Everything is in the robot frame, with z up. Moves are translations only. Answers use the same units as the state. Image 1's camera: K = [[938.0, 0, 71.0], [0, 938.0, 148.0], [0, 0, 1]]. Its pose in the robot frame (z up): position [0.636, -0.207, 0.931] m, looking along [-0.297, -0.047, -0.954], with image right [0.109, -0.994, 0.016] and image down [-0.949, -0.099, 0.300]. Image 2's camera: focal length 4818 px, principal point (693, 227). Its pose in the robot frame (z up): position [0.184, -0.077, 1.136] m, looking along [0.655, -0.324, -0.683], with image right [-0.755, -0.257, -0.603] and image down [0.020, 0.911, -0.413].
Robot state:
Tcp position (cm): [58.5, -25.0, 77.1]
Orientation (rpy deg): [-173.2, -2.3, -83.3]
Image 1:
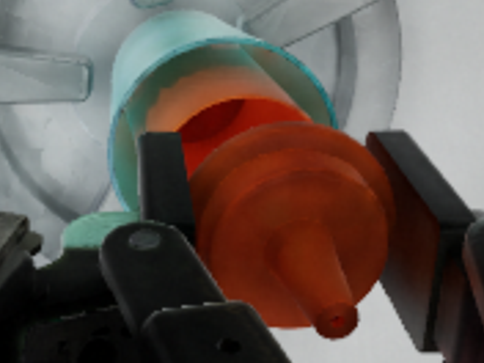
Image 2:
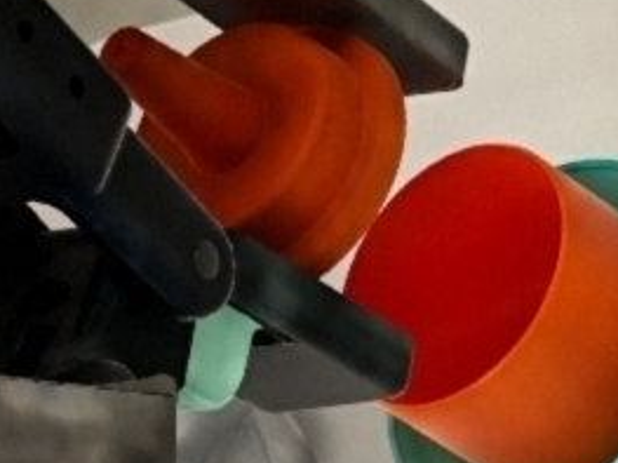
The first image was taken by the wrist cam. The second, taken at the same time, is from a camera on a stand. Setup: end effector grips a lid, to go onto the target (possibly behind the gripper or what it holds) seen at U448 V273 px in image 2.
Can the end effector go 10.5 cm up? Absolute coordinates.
[58.5, -25.0, 87.6]
